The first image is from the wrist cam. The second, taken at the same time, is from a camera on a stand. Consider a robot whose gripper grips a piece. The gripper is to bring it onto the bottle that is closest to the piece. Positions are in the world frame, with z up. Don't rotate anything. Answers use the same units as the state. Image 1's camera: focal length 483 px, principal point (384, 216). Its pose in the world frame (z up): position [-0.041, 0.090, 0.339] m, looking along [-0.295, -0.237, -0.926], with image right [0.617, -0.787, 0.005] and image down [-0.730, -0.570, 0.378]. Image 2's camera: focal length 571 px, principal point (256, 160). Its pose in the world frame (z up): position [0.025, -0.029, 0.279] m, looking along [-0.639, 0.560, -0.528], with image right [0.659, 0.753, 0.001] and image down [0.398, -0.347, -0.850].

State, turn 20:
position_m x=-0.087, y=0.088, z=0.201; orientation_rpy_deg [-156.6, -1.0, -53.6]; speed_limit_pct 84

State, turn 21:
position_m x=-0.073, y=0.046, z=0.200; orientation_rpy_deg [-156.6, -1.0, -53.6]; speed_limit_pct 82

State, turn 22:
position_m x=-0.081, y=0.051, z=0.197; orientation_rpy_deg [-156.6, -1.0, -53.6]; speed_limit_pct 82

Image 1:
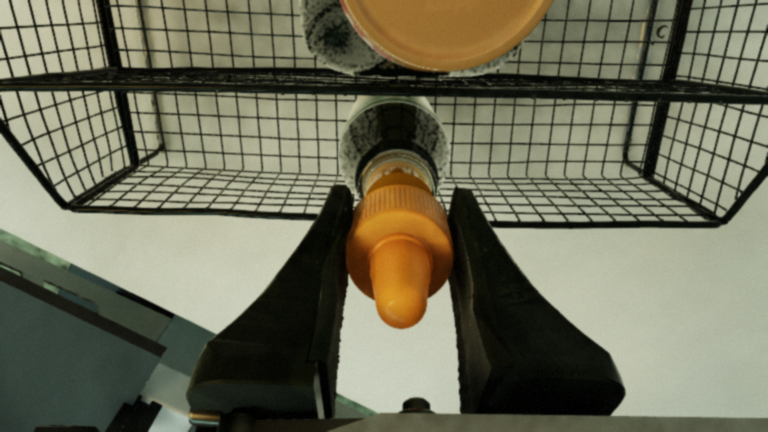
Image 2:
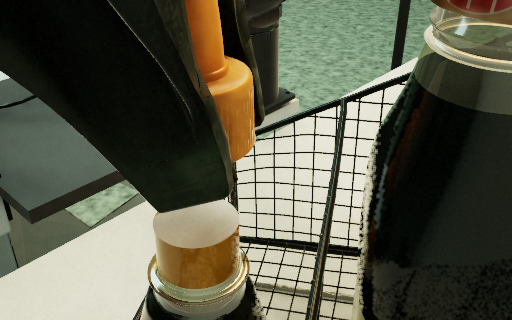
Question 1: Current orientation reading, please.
[-156.6, -1.0, -53.6]

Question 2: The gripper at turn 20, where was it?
x=-0.087, y=0.088, z=0.201

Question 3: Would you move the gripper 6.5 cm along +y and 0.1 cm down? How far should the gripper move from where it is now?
x=0.000, y=0.065, z=-0.001

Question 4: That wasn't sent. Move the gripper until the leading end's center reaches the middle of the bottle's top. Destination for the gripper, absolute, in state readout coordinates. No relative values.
x=-0.082, y=0.049, z=0.170
